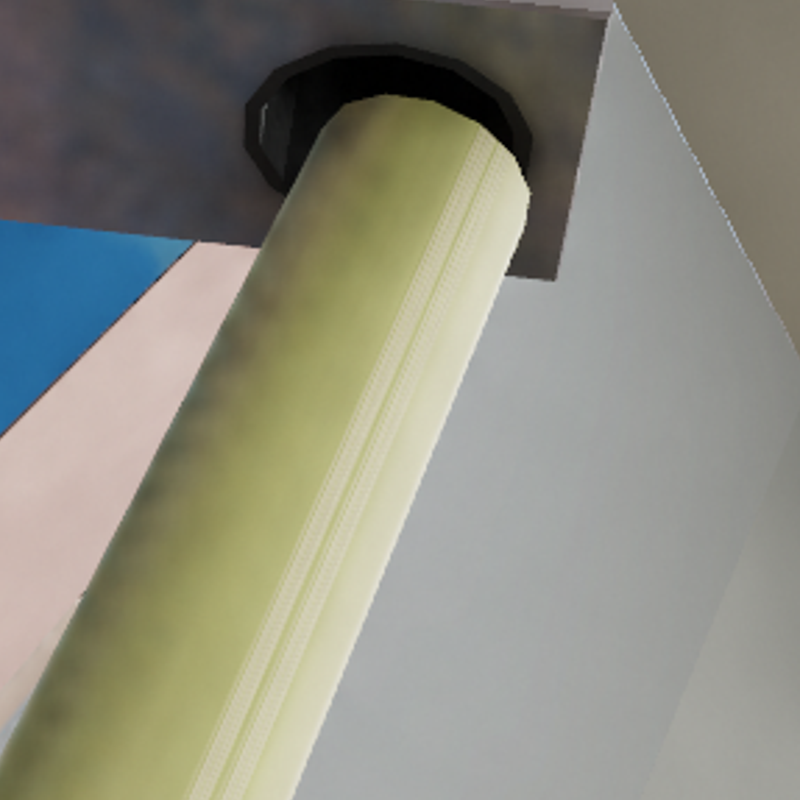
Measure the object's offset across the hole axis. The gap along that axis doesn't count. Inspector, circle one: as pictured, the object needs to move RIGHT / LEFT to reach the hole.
Left
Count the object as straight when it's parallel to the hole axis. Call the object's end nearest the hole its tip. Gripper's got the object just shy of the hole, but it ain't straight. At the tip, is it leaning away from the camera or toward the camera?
Away
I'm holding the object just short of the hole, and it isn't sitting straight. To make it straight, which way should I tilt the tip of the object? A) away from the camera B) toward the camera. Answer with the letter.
B
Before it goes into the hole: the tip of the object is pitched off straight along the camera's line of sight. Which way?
Away from the lens
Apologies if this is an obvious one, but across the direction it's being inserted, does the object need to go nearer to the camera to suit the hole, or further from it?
nearer
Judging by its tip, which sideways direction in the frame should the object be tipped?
Left
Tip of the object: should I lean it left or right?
Left.
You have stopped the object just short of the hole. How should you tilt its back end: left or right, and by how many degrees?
Right, 15°
